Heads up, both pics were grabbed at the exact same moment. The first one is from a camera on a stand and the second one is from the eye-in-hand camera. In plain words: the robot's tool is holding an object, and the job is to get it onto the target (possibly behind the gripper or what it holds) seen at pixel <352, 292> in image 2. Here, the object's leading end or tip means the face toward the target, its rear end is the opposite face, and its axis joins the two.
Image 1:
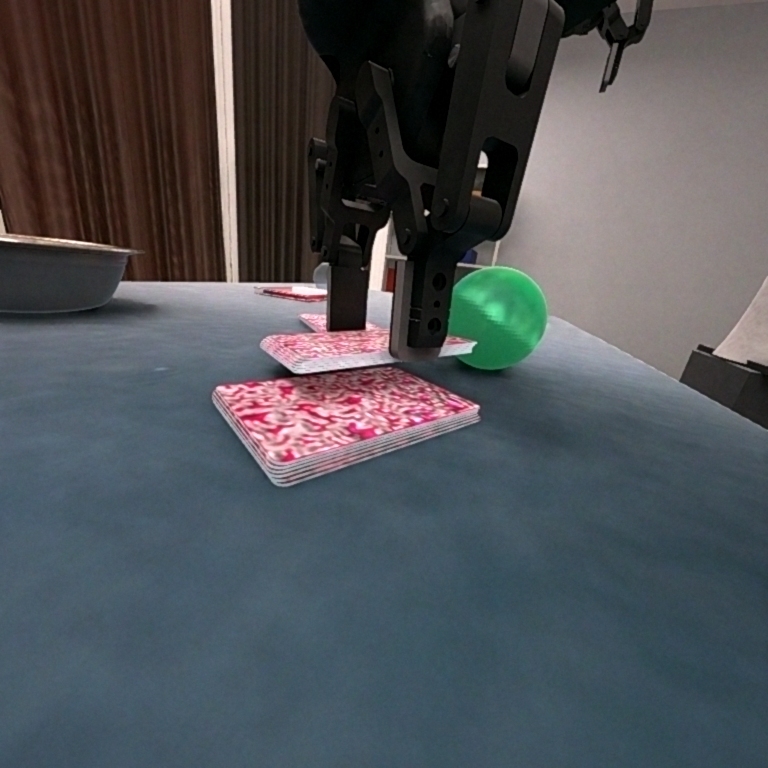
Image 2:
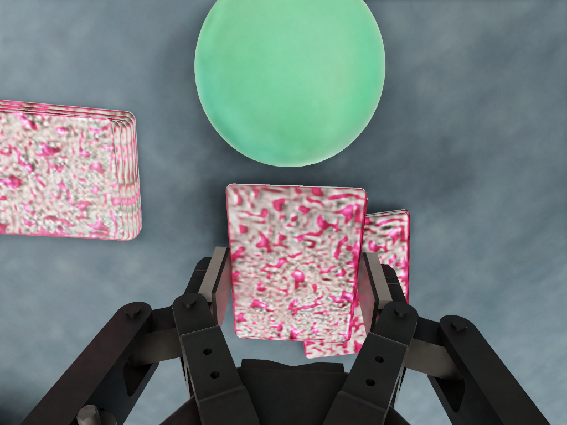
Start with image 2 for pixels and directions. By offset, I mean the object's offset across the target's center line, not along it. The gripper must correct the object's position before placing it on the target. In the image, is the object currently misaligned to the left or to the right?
To the left

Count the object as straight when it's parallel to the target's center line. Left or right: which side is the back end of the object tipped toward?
Left

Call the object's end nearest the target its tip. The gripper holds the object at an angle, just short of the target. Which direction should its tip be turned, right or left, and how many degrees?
Left, 5 degrees

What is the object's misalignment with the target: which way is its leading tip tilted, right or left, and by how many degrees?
Right, 5 degrees

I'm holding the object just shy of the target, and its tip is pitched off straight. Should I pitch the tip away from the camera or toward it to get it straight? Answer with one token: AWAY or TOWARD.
AWAY

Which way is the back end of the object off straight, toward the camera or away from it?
Away from the camera, by 2°.

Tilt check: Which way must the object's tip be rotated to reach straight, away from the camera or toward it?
The tip must be rotated 2° away from the camera.

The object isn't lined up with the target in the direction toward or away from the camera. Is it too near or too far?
Too near

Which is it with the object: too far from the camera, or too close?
Too close to the camera, 27.0 mm.

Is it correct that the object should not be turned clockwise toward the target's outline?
Yes

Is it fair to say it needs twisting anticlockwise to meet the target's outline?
Yes
